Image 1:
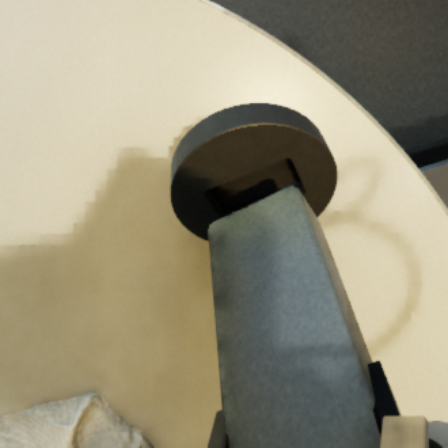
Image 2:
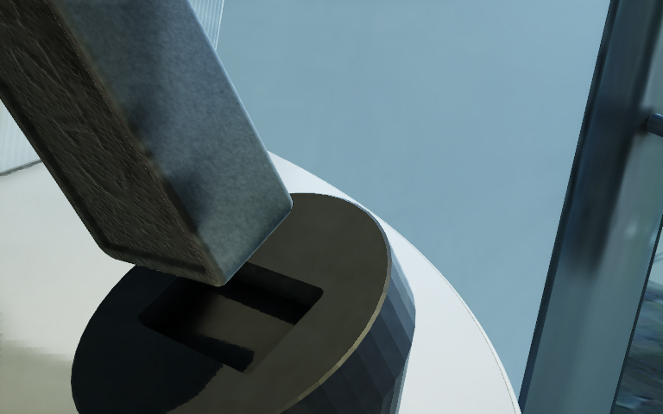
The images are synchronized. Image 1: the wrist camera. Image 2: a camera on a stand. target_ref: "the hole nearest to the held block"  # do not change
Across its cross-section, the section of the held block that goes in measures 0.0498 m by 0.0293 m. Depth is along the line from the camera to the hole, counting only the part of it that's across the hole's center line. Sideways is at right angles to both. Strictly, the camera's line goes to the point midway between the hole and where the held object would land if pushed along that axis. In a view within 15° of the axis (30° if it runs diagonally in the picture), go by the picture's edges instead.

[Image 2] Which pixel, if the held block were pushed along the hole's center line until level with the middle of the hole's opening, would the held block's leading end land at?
[237, 298]

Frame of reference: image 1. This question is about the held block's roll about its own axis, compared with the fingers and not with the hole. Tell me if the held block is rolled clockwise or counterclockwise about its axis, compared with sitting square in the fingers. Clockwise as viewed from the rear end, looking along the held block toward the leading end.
Counterclockwise

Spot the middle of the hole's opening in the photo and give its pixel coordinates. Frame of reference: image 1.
[255, 192]

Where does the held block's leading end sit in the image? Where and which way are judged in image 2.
[200, 237]

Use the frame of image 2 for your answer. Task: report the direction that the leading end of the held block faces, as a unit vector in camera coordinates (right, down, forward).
[0.37, 0.75, 0.54]

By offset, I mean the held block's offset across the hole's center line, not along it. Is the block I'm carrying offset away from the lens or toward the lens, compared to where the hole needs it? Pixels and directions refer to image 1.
It's offset toward the lens.

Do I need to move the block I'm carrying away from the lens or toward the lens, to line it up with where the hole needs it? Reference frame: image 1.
I need to move it away from the lens.

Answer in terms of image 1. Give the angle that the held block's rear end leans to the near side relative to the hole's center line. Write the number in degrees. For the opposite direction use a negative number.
1

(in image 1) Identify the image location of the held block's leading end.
[263, 219]

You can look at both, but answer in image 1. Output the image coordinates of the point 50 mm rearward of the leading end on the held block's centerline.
[284, 312]

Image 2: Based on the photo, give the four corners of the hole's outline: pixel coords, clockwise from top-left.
[133, 320], [208, 247], [327, 290], [247, 375]

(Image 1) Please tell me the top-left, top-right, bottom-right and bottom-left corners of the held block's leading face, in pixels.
[209, 221], [292, 182], [314, 216], [236, 251]

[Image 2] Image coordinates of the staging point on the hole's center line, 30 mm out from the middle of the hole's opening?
[175, 223]

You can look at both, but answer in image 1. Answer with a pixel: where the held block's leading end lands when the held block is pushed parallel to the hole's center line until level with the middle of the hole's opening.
[255, 188]

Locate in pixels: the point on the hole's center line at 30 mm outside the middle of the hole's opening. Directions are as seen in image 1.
[265, 235]

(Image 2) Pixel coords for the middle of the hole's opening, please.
[226, 306]

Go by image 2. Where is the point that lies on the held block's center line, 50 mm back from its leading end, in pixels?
[106, 77]

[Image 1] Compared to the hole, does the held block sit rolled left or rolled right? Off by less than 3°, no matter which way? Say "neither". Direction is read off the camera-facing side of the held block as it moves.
Left

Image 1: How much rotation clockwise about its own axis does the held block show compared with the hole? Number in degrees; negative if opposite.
-5

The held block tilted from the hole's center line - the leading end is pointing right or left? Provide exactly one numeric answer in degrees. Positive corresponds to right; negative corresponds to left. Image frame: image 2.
-1
